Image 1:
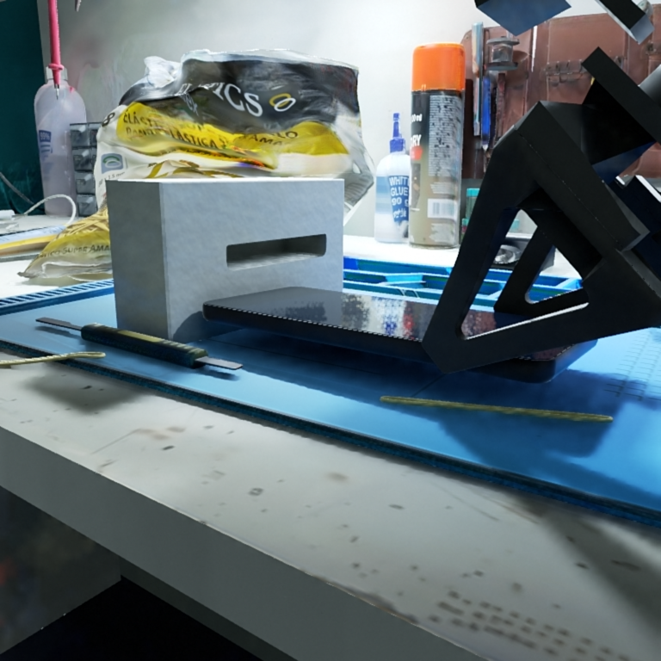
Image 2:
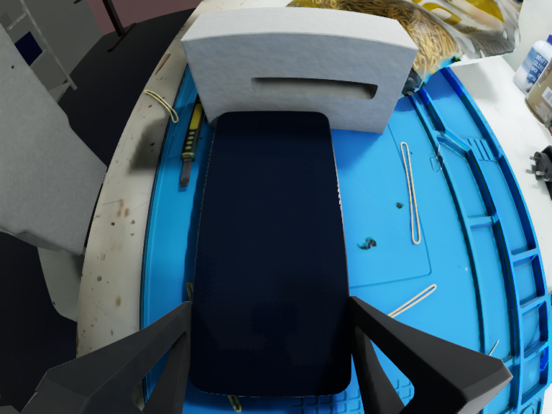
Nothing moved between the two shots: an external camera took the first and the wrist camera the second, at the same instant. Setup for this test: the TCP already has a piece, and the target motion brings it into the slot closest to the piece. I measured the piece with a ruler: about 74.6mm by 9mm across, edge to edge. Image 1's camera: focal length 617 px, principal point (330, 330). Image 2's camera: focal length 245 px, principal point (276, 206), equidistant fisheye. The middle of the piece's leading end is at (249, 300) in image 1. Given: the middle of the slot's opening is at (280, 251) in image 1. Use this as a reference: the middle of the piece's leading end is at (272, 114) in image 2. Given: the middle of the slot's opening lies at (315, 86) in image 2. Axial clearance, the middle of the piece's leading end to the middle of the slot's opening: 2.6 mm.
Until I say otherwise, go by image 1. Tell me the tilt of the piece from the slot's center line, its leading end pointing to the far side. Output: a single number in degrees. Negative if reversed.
-3
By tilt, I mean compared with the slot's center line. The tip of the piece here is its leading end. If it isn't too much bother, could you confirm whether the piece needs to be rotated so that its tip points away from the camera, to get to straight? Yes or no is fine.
Yes
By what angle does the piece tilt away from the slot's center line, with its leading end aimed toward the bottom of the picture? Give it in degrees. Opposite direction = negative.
1
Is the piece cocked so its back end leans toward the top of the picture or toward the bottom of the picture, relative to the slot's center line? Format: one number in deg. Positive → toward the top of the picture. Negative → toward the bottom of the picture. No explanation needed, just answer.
1
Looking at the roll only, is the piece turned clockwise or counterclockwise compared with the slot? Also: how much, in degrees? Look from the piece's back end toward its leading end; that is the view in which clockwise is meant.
2 deg clockwise
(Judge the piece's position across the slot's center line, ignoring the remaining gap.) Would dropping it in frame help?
No
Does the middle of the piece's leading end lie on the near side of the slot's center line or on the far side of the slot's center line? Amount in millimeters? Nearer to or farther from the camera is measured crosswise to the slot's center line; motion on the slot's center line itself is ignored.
21 mm to the near side
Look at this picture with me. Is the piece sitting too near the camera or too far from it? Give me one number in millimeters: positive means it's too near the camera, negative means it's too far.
+21 mm
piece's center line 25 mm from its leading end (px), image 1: (286, 306)
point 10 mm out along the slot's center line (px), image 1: (294, 252)
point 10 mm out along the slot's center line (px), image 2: (315, 97)
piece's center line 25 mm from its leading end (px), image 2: (272, 141)
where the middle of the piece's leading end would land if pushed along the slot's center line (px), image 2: (273, 111)
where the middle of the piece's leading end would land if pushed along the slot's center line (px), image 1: (245, 300)
